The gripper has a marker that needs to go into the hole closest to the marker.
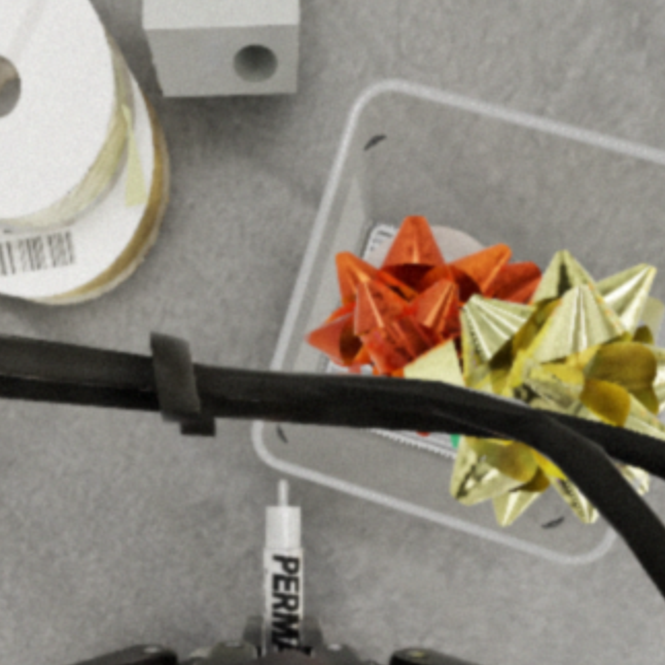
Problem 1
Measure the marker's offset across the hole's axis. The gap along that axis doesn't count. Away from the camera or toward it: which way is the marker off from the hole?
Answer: away
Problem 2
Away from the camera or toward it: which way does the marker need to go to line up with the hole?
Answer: toward
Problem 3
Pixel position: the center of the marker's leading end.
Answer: (283, 479)
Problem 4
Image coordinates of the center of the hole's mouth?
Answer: (255, 64)
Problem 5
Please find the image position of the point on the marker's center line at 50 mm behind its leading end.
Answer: (282, 636)
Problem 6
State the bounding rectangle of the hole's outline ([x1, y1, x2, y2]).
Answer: [232, 44, 277, 82]
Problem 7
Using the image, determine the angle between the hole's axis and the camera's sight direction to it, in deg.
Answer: 48°
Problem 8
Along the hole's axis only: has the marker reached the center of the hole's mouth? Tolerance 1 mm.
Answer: No
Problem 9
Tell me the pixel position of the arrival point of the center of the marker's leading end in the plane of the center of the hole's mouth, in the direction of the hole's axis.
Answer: (279, 105)
